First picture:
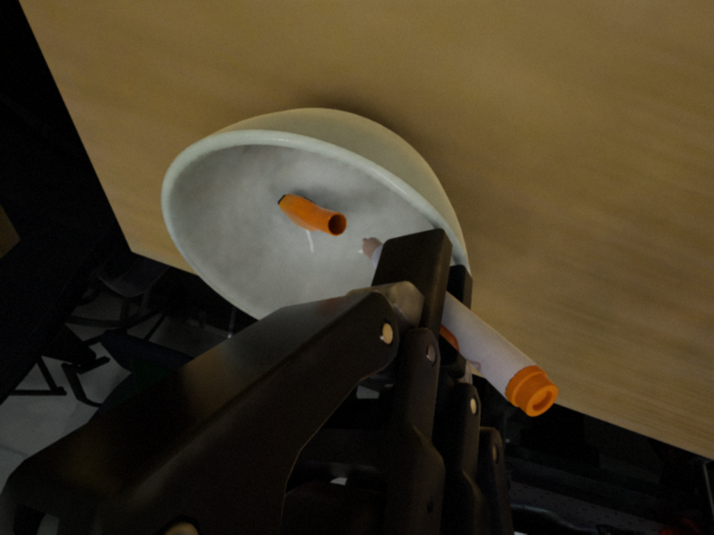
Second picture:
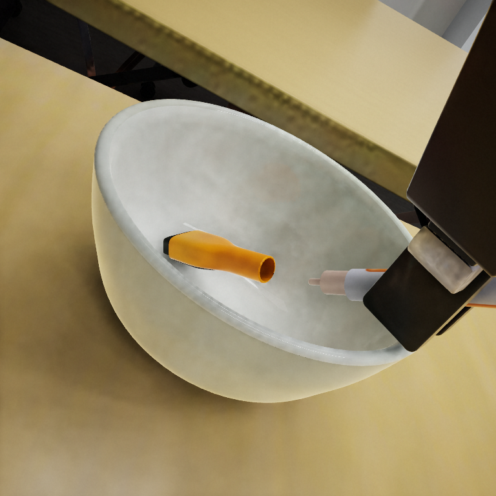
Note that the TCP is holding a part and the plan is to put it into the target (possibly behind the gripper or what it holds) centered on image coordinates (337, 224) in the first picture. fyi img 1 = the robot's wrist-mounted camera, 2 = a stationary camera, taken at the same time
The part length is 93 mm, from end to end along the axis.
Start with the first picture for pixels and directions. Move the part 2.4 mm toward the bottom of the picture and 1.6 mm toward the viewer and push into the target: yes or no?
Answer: No. That move goes the wrong way. Swing the part's tail end 13° toward the top of the picture and 5° away from the viewer, pivoting on its leading end. Move the part 2.4 mm toward the top of the picture and 1.6 mm toward the viewer. Then push it straight in.
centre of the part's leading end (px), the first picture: (363, 239)
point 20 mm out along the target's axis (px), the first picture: (362, 232)
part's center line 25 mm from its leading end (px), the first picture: (392, 266)
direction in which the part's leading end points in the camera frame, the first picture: [-0.39, -0.43, 0.81]
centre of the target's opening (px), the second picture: (267, 269)
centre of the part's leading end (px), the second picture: (308, 281)
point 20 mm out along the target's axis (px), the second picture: (312, 283)
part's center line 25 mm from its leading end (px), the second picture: (373, 283)
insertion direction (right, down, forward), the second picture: [-0.76, -0.22, 0.61]
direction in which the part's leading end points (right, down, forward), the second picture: [-0.74, 0.01, 0.67]
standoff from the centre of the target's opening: 20.1 mm
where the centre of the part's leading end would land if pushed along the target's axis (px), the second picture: (263, 267)
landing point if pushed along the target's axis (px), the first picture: (338, 230)
